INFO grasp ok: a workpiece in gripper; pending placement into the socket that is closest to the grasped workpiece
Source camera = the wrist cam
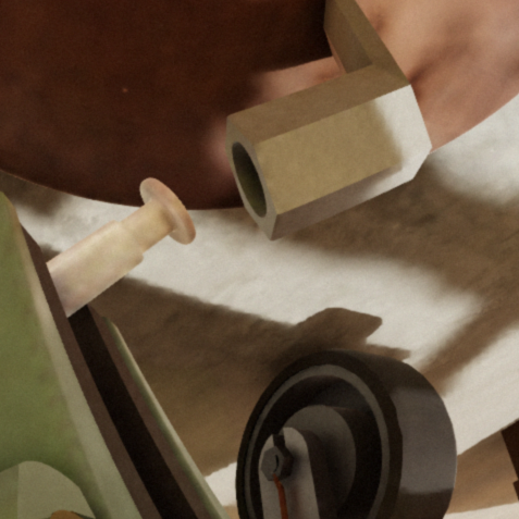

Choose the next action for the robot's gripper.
Tilt the workpiece's back end 16° up in the image and 14° away from the camera, pivoting on its leading end. Shift the workpiece 2.2 mm away from the camera. Then slide it straight in.

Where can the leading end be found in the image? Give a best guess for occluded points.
(172, 207)

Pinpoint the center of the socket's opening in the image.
(248, 179)

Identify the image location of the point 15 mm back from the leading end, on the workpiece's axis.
(104, 257)

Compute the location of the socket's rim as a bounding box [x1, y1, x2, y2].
[232, 141, 266, 218]

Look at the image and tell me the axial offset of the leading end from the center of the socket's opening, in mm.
15.0

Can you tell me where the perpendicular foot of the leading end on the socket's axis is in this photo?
(171, 207)

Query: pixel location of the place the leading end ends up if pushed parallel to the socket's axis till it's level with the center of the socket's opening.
(251, 179)

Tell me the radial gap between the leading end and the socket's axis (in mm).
2.2
